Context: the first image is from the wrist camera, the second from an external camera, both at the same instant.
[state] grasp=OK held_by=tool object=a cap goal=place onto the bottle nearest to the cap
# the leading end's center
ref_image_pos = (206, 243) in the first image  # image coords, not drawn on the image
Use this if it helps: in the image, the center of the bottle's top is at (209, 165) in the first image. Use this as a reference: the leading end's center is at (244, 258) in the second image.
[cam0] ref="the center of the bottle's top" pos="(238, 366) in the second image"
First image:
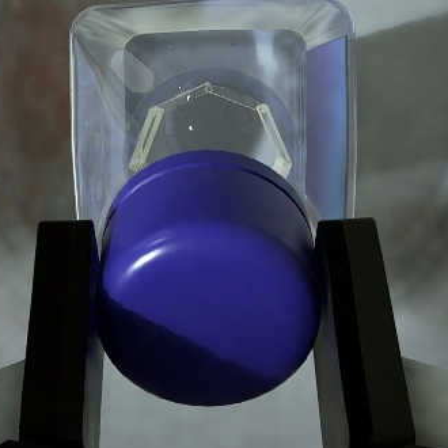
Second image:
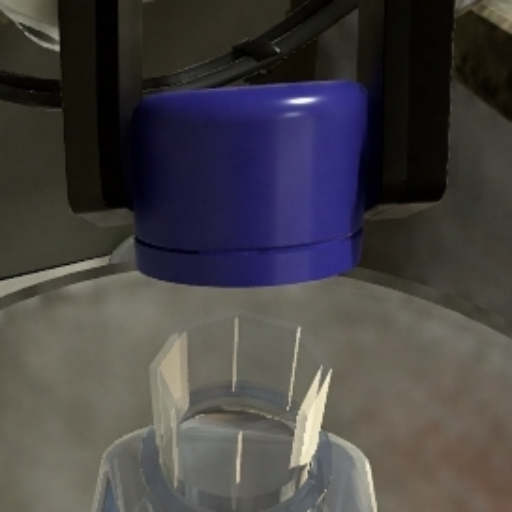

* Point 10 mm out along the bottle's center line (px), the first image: (208, 171)
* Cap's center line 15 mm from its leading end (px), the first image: (207, 300)
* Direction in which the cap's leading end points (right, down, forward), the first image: [0.04, -0.57, 0.82]
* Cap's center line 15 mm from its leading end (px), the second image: (247, 145)
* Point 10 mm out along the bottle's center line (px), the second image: (240, 313)
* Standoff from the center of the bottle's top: 11.0 mm
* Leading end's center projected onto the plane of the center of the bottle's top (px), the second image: (241, 318)
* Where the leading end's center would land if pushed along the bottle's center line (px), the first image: (207, 233)

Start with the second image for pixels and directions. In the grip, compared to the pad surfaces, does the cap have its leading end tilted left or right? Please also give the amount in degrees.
0 degrees

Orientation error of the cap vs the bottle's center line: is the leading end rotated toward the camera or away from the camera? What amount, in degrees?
23 degrees toward

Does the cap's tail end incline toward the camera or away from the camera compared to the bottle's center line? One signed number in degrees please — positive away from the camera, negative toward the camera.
23

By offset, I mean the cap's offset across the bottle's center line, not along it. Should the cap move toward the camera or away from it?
toward

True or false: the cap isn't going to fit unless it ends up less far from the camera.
True

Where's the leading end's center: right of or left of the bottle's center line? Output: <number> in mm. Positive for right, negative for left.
0.2

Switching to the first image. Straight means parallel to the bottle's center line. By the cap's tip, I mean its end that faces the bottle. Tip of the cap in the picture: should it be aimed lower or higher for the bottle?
lower

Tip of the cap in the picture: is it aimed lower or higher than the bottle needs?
higher
